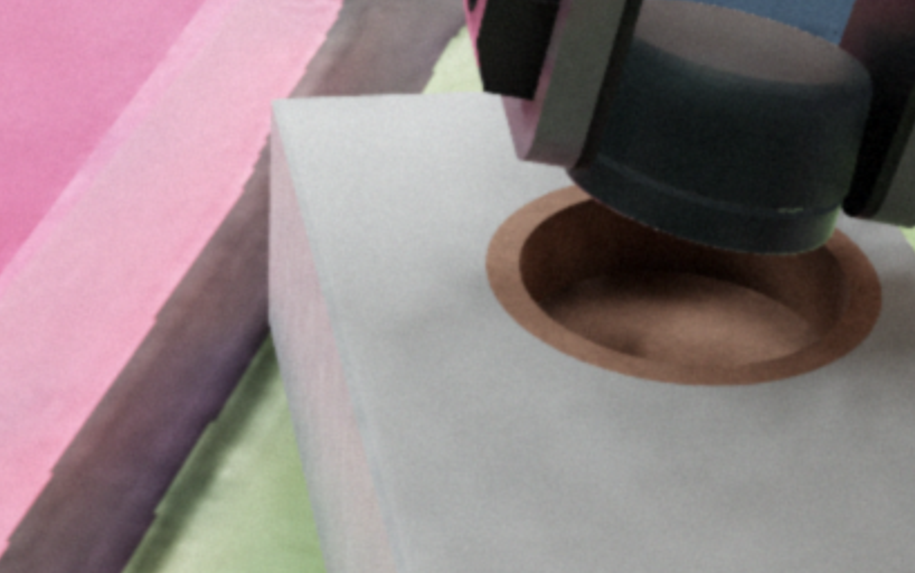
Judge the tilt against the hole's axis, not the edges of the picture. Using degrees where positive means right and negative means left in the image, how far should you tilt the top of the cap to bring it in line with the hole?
-7°
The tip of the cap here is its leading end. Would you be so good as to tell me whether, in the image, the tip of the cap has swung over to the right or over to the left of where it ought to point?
It has swung 7° over to the left.
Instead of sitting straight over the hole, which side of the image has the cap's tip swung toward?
Left
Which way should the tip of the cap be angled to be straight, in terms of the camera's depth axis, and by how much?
Away from the camera, 11°
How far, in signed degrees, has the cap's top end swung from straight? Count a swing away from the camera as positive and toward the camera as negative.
+11°
